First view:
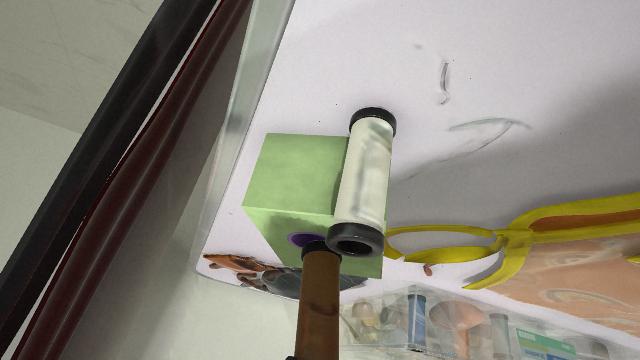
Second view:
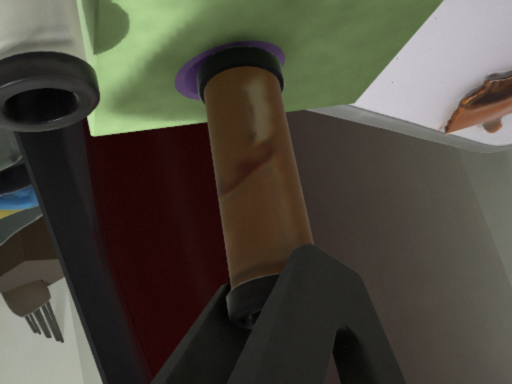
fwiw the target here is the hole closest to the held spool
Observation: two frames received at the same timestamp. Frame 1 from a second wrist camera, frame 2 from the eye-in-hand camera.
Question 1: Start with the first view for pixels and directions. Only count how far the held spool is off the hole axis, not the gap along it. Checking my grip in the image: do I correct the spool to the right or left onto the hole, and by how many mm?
Left, 4.5 mm

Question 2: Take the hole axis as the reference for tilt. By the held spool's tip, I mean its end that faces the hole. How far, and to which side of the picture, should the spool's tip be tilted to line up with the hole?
6° to the right

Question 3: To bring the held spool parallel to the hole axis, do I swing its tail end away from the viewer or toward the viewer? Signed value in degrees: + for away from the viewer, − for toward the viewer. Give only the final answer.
+12

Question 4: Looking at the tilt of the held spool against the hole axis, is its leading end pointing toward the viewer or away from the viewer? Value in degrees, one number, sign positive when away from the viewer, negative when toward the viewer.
+12
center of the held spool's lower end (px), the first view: [322, 250]
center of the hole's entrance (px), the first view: [313, 243]
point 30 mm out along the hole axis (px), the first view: [299, 311]
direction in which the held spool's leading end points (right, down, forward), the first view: [0.05, -0.73, 0.68]
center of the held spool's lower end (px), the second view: [239, 73]
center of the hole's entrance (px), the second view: [230, 72]
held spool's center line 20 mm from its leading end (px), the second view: [250, 152]
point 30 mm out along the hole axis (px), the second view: [265, 197]
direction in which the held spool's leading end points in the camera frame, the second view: [-0.12, -0.88, 0.46]
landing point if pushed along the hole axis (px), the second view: [235, 62]
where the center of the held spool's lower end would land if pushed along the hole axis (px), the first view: [323, 244]

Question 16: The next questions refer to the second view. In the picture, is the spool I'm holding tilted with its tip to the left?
No

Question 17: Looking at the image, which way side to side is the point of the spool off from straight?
Right

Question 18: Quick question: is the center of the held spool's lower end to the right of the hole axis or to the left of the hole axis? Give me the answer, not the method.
right

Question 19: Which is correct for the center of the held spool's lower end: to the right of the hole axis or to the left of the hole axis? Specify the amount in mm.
1.8 mm right
